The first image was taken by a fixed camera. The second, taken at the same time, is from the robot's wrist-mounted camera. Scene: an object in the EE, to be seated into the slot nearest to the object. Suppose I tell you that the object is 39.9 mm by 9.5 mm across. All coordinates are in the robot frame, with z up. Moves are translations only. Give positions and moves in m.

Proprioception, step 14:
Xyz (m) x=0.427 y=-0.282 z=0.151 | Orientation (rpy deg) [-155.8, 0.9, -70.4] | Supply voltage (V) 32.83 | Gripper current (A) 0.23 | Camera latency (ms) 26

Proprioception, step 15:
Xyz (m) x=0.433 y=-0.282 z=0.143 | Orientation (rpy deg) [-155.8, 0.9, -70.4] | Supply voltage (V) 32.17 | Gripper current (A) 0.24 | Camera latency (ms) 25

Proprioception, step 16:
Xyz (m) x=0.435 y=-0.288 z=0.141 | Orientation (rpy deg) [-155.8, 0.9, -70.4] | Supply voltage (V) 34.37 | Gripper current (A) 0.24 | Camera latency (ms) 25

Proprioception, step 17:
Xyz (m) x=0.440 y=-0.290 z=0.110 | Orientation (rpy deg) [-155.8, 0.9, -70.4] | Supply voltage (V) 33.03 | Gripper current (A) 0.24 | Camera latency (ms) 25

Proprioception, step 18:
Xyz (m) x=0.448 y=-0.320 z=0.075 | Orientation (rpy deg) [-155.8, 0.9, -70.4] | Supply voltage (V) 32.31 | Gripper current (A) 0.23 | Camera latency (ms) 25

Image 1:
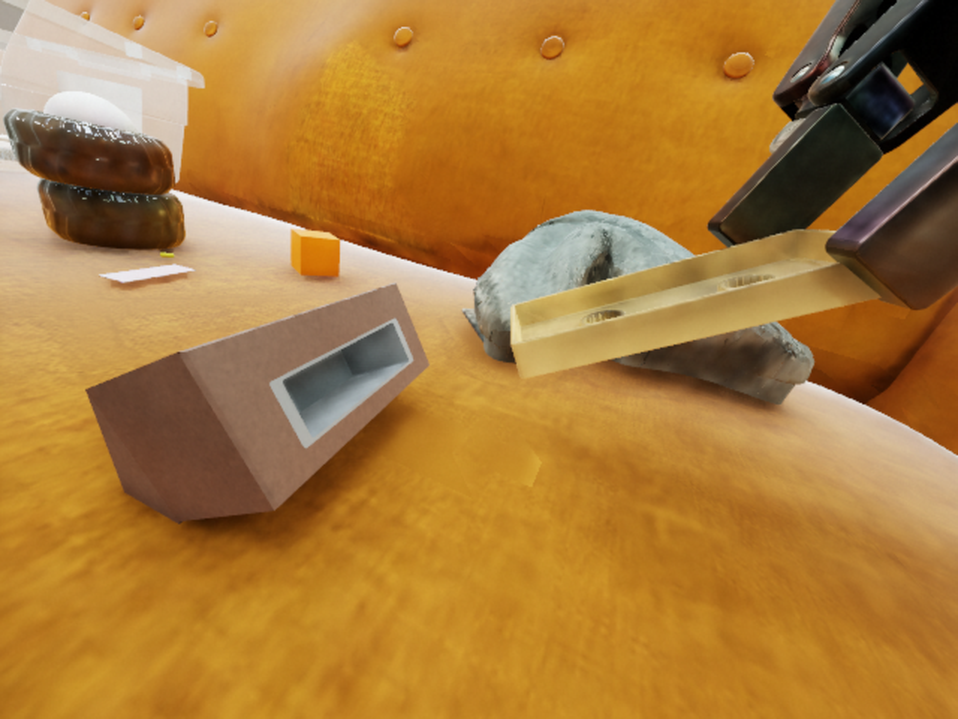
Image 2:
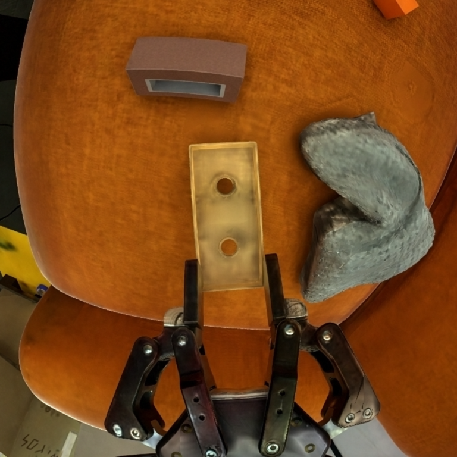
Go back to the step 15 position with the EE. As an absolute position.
x=0.433 y=-0.282 z=0.143
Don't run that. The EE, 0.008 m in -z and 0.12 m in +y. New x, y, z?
x=0.448 y=-0.200 z=0.067
